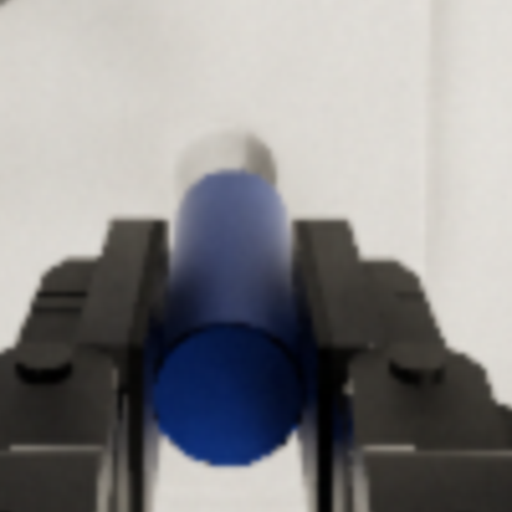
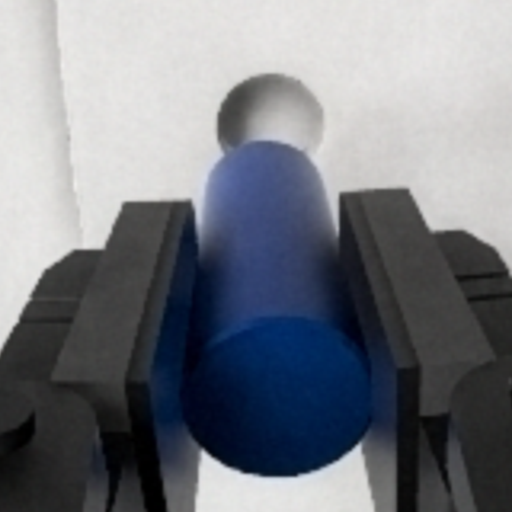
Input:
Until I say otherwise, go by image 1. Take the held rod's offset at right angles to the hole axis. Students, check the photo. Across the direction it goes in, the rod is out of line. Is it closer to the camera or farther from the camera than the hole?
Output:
Closer

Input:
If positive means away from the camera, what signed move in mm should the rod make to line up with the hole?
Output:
+1.9 mm

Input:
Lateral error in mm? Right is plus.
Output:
2.1 mm

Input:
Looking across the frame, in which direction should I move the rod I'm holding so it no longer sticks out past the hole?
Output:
To the left.
